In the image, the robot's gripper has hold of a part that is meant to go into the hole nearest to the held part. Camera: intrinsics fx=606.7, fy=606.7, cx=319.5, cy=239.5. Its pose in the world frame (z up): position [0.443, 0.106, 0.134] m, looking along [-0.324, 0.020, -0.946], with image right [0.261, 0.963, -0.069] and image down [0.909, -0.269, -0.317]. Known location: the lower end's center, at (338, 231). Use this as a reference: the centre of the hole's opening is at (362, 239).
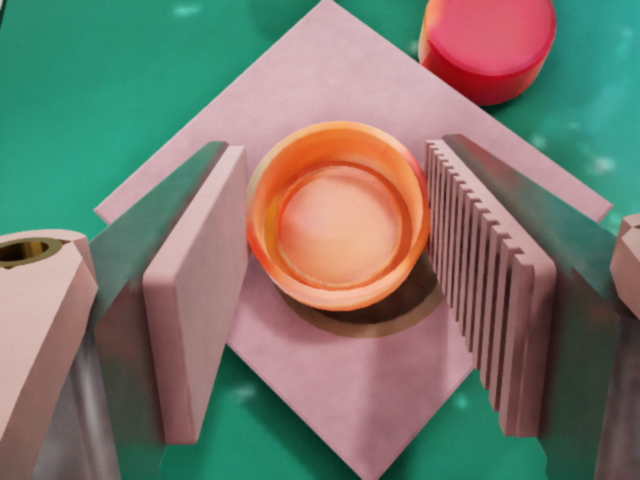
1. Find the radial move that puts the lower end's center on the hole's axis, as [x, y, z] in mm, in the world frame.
[2.2, 4.4, 0.0]
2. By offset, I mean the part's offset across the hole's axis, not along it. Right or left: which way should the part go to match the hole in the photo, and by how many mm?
Right, 4.7 mm
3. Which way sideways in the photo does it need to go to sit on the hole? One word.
right
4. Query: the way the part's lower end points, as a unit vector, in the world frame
[-0.04, -0.06, -1.00]
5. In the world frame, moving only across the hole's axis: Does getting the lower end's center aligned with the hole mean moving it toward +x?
Yes
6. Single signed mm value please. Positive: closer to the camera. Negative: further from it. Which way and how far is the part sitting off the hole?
-1.2
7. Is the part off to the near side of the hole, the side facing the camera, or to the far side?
far
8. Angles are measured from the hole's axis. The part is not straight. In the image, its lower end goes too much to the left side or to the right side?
left
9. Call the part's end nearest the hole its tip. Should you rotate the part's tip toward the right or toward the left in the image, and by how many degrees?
Toward the right, 4°
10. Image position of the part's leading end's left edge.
(255, 234)
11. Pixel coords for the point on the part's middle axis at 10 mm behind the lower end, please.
(339, 213)
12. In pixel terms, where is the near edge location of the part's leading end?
(342, 312)
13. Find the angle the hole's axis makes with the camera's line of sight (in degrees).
19
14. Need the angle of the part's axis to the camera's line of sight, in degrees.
18
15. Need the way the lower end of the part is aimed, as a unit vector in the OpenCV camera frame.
[0.00, 0.30, 0.95]
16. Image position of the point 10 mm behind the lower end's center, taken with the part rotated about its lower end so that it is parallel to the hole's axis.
(335, 212)
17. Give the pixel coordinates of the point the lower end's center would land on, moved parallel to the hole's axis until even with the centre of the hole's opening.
(338, 235)
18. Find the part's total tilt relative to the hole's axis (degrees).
4
